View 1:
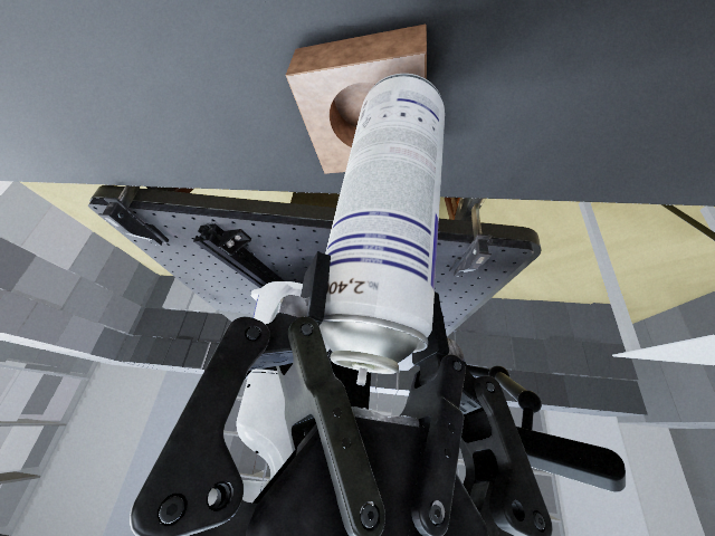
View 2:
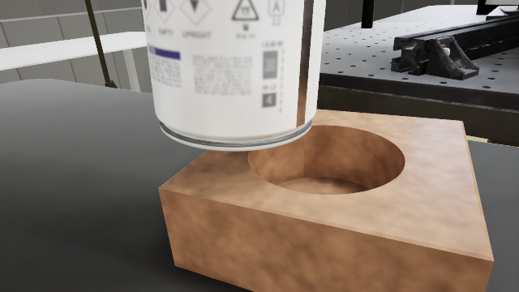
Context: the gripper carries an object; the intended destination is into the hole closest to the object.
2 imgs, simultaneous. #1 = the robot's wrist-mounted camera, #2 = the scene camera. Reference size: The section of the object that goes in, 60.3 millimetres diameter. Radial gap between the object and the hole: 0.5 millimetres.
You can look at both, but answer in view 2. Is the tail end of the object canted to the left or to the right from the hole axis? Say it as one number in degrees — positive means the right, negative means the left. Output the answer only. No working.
+4
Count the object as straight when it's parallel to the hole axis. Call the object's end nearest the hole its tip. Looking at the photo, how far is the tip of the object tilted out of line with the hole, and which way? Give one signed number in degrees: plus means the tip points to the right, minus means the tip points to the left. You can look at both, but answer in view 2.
-4°
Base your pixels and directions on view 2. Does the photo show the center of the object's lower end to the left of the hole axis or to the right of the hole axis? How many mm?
33.8 mm left
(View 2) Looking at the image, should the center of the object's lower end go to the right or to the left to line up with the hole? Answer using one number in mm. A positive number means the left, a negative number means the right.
-33.8
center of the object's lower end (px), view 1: (402, 113)
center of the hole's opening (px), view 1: (366, 120)
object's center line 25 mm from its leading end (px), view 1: (398, 137)
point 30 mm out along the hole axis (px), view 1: (362, 145)
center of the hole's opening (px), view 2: (323, 153)
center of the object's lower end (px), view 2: (237, 119)
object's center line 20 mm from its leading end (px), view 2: (236, 67)
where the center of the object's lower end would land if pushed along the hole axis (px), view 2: (240, 156)
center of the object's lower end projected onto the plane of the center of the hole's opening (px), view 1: (403, 100)
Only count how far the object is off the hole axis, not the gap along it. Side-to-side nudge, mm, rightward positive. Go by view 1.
-27.8 mm
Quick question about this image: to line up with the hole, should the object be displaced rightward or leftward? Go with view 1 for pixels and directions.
It should be displaced leftward.
